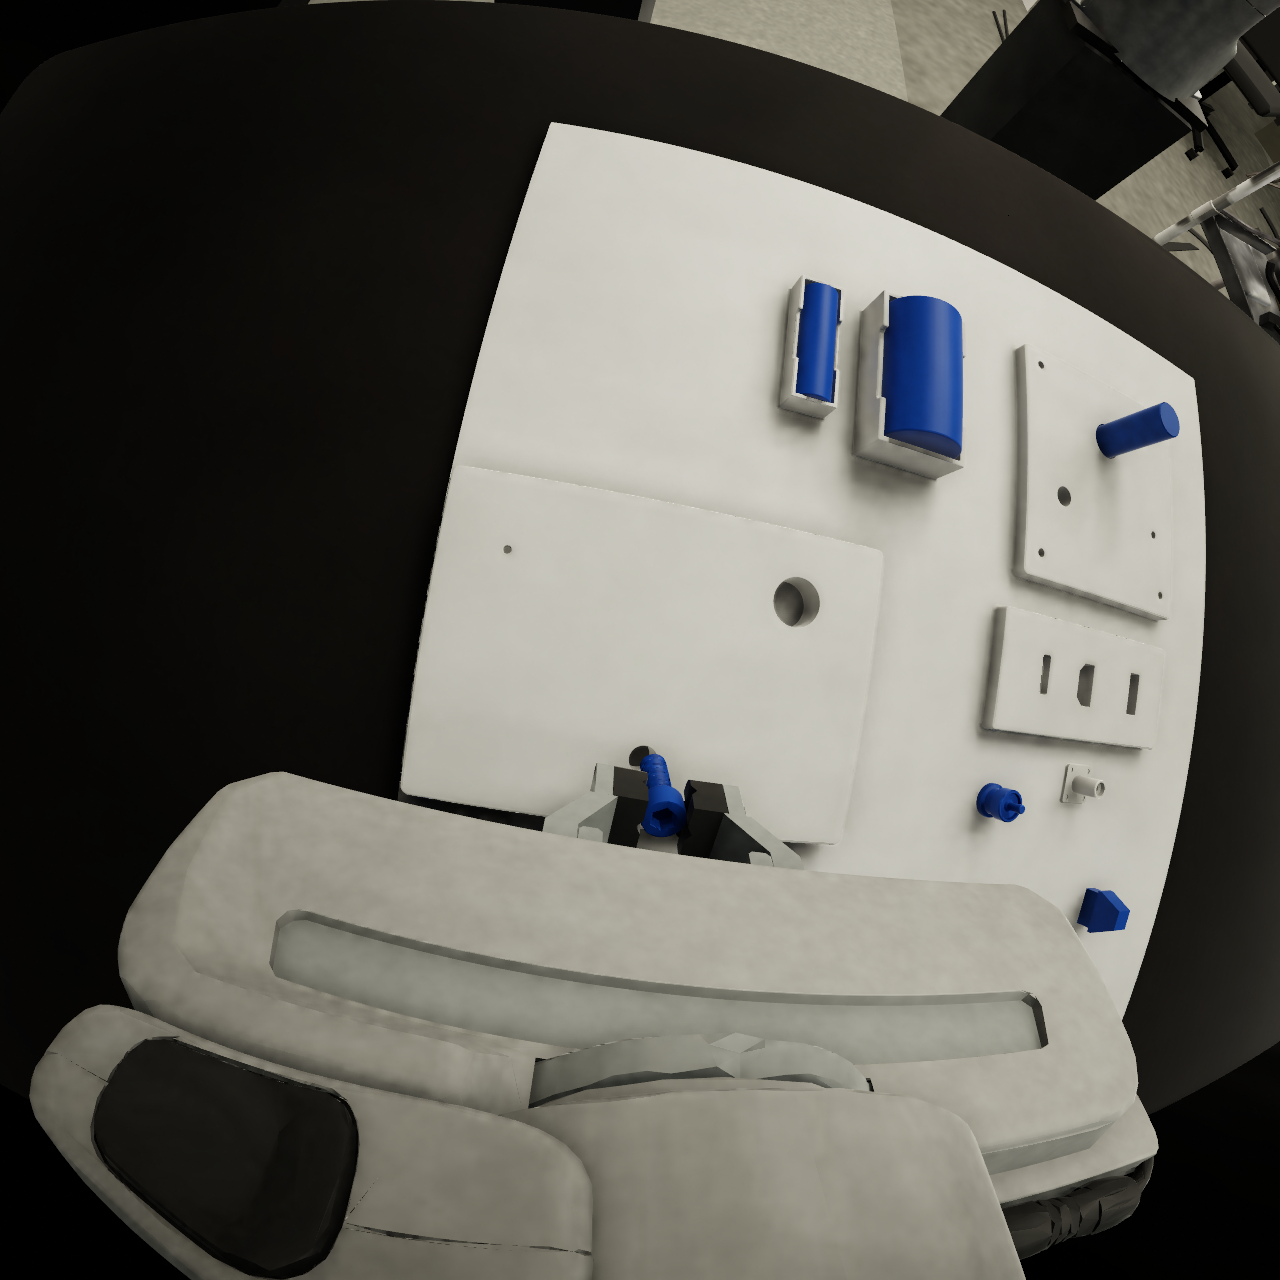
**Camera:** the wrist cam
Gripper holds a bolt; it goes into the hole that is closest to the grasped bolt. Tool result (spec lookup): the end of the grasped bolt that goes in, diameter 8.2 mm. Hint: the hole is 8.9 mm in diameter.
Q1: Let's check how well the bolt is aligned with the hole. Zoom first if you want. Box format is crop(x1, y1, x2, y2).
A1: crop(600, 720, 720, 840)
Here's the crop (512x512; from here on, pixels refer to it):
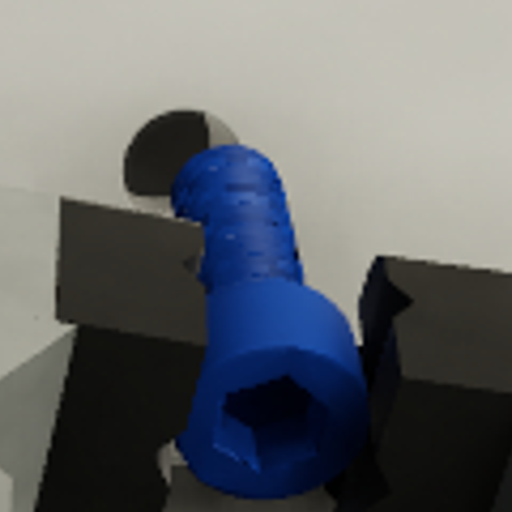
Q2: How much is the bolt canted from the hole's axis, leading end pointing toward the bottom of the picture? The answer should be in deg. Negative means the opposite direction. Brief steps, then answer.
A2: Leading end at (226, 192)
20 mm back along its center line: (258, 354)
If it were straight, that would be at (281, 244)
The difference has a component of 114.8 px toward the bottom of the picture
At about 14.73 px/mm, that's 114.8 / 14.73 = 7.8 mm
Its rear end leans asin(7.8 / 20) = 23° that way, so its leading end points toward the top of the picture
Final answer: -23
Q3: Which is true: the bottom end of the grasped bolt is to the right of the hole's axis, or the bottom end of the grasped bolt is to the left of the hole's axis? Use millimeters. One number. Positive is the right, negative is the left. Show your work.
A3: Leading end at (226, 192), hole at (183, 171)
Gap along the axis ≈ 6.5 mm
Pushed straight in, it lands at (211, 177)
Its miss has a component of 28.0 px to the right
Scale that way ≈ 13.24 px/mm
Offset = 28.0 / 13.24 = 2.1 mm
Final answer: 2.1
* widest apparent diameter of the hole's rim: 121 px
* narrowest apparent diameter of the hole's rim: 116 px
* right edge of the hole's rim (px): (243, 169)
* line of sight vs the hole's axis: 13°
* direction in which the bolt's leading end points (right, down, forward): [-0.09, -0.37, 0.92]
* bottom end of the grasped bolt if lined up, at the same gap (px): (198, 185)
